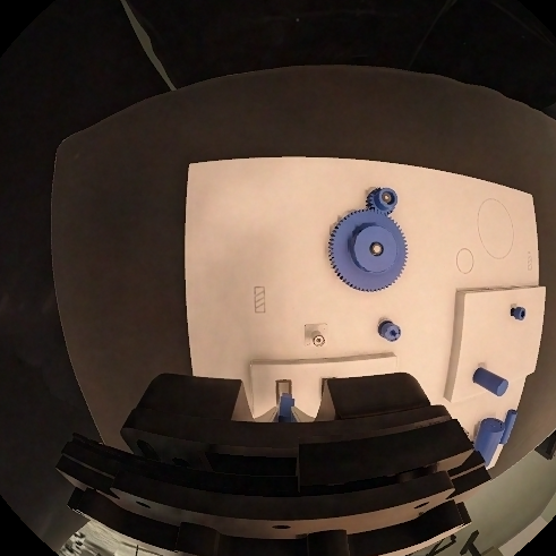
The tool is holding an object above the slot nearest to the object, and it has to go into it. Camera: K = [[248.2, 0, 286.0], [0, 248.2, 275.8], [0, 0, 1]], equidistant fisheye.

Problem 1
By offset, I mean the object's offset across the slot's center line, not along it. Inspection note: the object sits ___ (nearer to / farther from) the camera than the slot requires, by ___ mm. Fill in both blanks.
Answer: Nearer to, 1.7 mm

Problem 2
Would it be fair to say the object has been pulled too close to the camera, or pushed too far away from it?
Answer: pulled

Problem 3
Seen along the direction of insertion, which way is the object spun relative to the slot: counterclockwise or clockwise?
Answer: It's spun clockwise.

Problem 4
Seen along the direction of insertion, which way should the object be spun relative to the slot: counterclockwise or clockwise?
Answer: It should be spun counterclockwise.

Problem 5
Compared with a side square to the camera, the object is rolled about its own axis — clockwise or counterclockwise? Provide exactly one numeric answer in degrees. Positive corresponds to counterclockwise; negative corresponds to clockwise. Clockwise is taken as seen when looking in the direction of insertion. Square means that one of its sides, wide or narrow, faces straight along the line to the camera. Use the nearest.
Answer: -14

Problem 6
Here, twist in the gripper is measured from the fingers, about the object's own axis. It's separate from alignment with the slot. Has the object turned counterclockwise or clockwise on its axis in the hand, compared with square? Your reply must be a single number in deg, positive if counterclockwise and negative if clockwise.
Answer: -13
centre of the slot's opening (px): (283, 393)
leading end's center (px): (283, 404)
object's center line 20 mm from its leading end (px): (284, 418)
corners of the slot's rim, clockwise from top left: (278, 382), (288, 382), (288, 403), (279, 403)
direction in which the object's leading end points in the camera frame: [-0.02, 0.04, 1.00]
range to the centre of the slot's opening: 20.0 cm
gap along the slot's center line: 20.1 mm
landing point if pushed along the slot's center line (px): (283, 391)
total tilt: 4°
